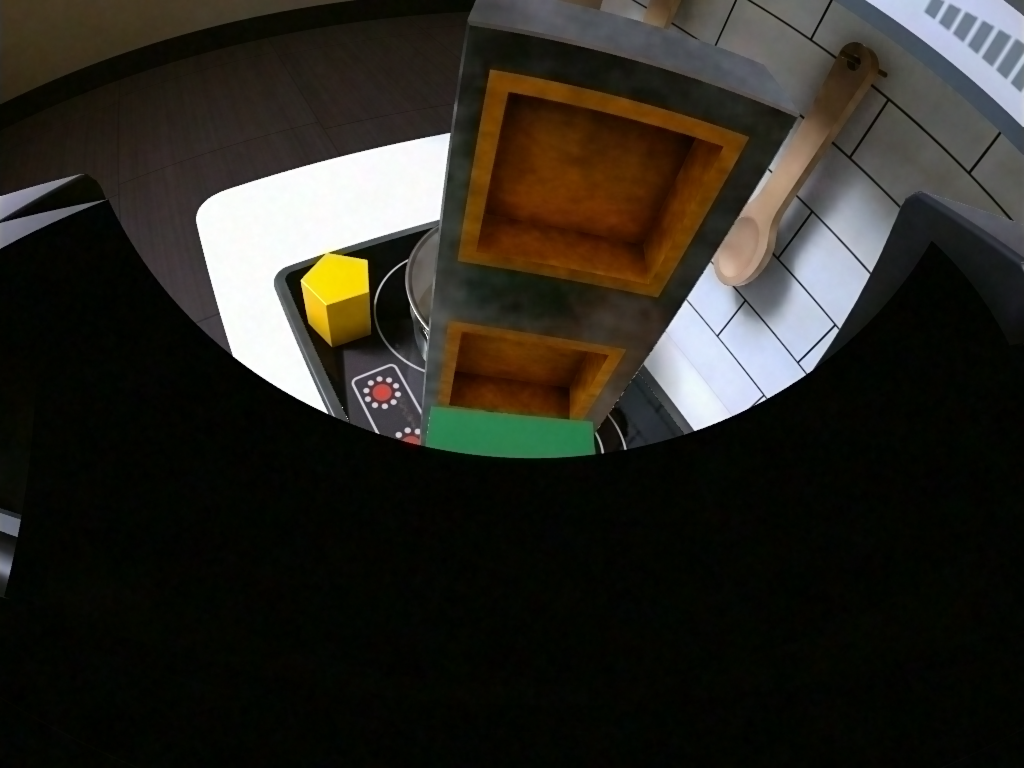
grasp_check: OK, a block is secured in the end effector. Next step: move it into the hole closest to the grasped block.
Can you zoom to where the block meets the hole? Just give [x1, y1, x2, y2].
[310, 230, 670, 590]
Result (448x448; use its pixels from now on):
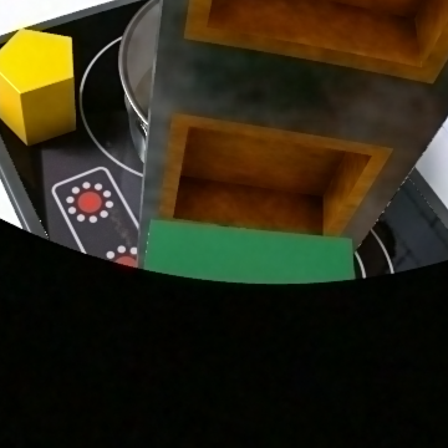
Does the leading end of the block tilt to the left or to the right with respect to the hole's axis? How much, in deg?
Left, 1.3°
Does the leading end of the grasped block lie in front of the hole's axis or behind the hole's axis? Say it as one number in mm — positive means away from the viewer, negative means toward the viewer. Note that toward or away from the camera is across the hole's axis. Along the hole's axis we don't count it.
-4.3
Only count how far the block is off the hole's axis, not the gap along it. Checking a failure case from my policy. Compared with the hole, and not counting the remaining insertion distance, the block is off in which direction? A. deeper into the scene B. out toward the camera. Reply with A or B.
B
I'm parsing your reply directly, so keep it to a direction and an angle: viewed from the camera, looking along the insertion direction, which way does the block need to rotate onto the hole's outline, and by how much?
clockwise 3.7°
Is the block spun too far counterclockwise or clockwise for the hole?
Counterclockwise
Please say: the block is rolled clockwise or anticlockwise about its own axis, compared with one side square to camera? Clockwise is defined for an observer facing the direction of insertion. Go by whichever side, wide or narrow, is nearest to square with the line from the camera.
Clockwise
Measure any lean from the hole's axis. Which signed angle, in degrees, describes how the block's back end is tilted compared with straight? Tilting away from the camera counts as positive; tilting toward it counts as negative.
-5.2°
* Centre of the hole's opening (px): [264, 189]
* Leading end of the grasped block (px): [241, 278]
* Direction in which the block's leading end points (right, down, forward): [0.03, -0.79, 0.61]
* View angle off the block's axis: 59.9°
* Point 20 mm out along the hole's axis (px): [259, 266]
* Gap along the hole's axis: 25.2 mm
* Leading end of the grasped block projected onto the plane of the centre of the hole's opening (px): [248, 178]
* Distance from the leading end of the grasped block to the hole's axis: 5.6 mm
